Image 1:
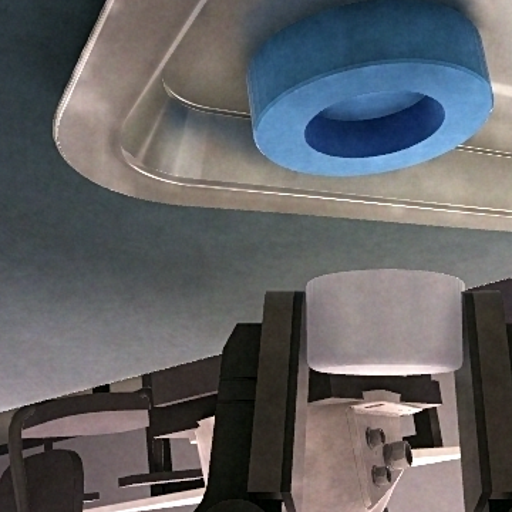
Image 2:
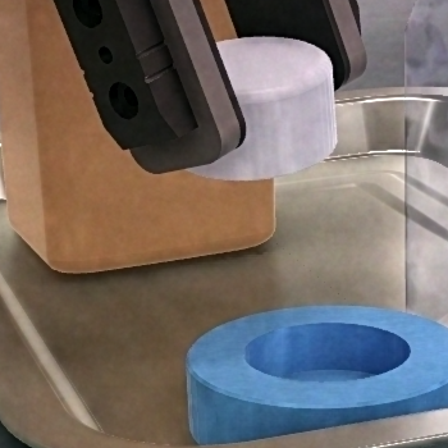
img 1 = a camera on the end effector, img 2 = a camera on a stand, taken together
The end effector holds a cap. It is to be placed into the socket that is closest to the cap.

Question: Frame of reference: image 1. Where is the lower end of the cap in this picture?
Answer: (385, 284)

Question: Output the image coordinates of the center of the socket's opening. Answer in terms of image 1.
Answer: (374, 127)

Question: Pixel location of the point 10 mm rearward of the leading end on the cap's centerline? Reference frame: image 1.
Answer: (385, 337)

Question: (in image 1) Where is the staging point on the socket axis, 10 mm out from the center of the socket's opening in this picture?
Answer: (382, 170)

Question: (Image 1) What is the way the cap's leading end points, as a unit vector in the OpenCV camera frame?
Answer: [0.00, -0.98, 0.18]

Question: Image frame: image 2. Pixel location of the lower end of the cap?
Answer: (254, 147)

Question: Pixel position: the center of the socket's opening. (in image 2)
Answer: (326, 351)

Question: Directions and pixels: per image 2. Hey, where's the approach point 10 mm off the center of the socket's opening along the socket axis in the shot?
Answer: (325, 299)

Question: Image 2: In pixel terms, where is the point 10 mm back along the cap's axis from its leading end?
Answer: (250, 94)

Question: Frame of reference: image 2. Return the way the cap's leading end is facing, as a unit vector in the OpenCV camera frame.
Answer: [0.11, 0.87, 0.48]

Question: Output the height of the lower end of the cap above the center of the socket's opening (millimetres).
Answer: 37.7

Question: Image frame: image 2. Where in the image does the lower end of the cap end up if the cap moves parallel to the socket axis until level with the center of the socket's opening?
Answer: (261, 344)

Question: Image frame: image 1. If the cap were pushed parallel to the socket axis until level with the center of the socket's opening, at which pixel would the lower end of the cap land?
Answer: (355, 103)

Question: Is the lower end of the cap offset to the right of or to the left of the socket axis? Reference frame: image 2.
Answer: left

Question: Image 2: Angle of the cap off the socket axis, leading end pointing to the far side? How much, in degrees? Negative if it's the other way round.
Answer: +10

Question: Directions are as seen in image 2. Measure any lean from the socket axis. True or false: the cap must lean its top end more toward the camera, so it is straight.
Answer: False

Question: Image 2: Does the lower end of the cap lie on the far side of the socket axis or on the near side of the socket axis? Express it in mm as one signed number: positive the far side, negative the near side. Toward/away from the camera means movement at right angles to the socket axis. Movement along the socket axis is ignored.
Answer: +4.2

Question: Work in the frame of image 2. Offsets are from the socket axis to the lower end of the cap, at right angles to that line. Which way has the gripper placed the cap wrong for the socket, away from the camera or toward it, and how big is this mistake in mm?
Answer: Away from the camera, 4.2 mm.

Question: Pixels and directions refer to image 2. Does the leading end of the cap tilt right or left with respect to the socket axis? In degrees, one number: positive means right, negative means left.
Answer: +2

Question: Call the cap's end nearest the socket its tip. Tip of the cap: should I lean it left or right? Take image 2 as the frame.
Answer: Left.
